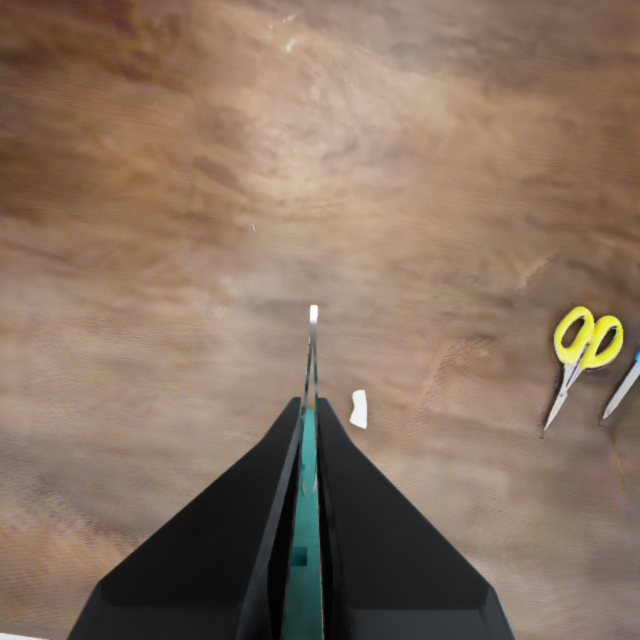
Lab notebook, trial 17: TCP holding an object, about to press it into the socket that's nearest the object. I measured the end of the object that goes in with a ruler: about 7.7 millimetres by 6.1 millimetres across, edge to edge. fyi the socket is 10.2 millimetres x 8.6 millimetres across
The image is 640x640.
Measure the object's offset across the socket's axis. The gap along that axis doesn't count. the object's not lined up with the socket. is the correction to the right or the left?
to the left

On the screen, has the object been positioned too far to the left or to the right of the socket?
It has been positioned too far to the right.

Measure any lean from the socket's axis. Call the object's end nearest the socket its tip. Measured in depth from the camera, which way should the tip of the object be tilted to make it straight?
Toward the camera

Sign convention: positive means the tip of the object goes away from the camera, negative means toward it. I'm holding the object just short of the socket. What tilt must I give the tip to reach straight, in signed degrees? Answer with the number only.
-11

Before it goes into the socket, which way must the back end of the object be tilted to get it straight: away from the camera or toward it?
The back end must be tilted 11° away from the camera.

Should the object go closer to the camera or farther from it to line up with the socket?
Closer

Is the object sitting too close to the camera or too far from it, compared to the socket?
Too far

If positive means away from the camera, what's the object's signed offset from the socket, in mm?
+1.8 mm
